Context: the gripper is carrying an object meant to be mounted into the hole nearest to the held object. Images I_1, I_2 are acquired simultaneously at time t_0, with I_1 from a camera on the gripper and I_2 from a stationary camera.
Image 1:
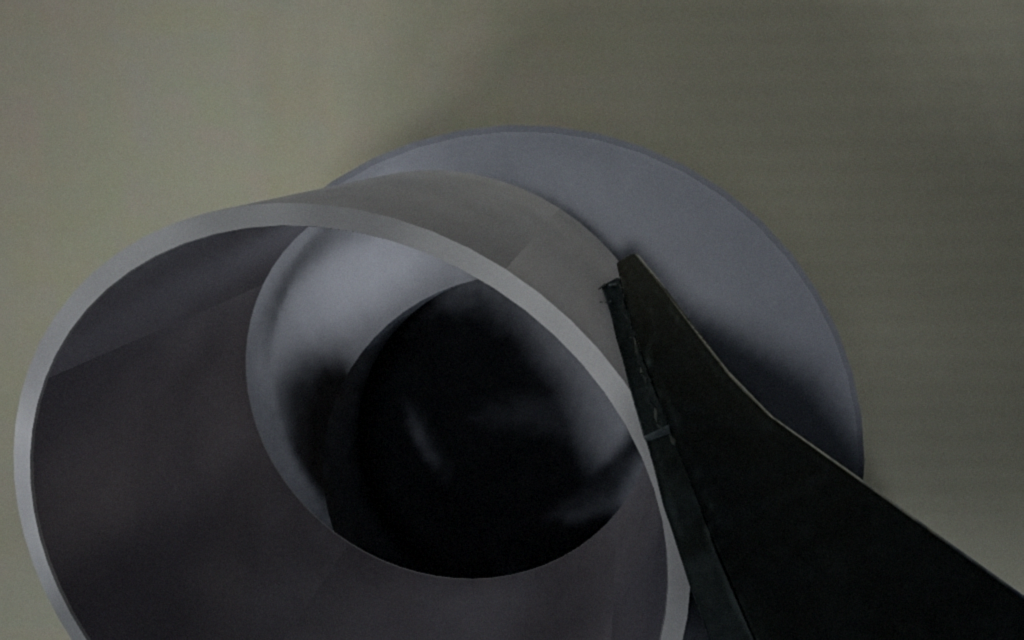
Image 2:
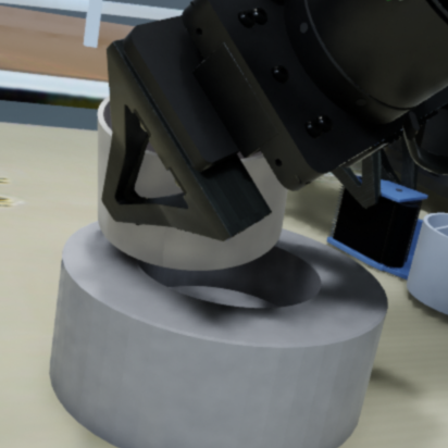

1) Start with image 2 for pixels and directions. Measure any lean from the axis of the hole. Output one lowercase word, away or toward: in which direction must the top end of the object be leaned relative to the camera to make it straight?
away
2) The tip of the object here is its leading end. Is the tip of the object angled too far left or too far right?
Too far right
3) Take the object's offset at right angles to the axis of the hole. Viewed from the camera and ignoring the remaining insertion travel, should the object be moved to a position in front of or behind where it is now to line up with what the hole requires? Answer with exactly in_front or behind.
in_front
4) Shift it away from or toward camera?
Toward
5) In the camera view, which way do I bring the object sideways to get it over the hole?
To the right
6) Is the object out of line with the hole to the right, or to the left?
left
